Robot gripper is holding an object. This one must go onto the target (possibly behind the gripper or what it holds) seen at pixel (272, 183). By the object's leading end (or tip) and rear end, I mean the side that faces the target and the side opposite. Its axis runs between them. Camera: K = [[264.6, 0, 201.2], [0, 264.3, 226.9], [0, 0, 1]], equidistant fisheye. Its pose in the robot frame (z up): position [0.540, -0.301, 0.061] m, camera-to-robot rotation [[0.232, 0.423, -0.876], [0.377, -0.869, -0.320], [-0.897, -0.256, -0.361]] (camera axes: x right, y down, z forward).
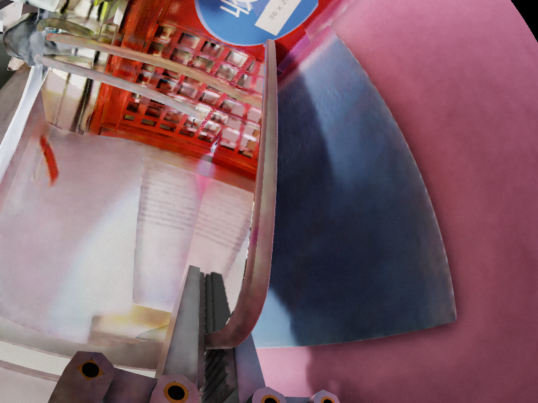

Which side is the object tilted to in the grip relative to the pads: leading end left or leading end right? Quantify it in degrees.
90 degrees right

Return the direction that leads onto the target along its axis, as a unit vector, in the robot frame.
[0.00, 0.00, -1.00]

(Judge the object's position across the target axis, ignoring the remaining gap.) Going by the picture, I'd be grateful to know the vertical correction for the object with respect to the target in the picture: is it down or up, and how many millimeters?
Up, 8.3 mm

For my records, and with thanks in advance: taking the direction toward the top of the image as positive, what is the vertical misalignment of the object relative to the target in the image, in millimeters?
-8.3 mm

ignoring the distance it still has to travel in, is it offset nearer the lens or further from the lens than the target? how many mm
further from the lens, 7.5 mm

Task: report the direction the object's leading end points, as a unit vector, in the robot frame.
[0.23, 0.05, -0.97]

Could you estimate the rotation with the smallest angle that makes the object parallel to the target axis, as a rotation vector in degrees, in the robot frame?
[-3, 13, 0]

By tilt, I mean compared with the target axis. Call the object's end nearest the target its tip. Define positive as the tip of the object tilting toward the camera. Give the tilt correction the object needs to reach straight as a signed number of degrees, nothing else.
-13

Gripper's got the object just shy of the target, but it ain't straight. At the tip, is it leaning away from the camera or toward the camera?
Toward

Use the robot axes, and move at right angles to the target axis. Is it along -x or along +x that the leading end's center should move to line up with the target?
+x

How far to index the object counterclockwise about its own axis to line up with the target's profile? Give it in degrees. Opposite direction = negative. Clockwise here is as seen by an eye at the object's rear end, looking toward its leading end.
-1

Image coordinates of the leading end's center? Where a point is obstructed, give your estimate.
[229, 181]

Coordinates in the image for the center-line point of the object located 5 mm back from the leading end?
[222, 178]

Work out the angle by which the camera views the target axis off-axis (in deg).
57

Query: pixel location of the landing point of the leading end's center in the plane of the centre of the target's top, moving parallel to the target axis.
[261, 193]

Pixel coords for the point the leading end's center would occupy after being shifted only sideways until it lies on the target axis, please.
[240, 170]
